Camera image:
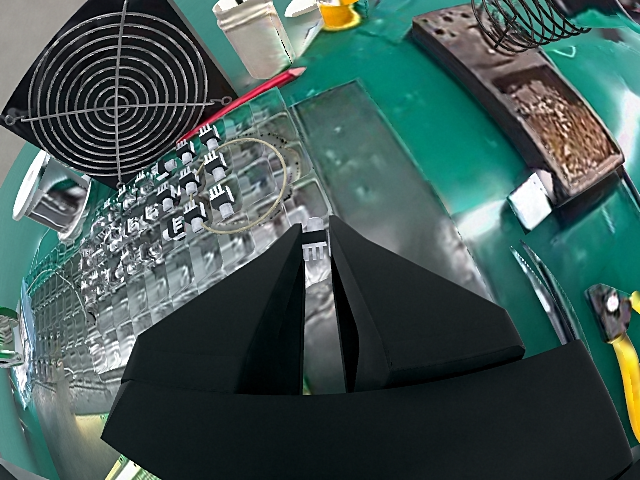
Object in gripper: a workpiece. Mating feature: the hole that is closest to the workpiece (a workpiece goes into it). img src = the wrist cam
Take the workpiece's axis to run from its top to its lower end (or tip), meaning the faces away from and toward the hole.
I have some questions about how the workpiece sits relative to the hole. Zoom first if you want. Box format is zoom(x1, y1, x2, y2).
zoom(270, 180, 390, 300)
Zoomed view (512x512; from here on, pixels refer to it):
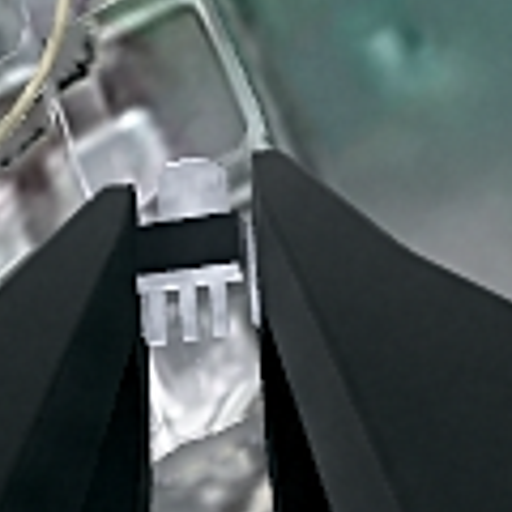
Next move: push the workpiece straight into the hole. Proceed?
Yes. It's lined up and straight, so push it straight in.
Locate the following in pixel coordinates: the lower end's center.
(210, 275)
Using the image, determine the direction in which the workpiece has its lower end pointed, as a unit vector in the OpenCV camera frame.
[0.24, 0.29, 0.93]
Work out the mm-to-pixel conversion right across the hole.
9.8
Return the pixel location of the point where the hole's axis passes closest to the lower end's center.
(200, 262)
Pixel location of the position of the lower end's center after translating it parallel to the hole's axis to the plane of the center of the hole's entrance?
(237, 301)
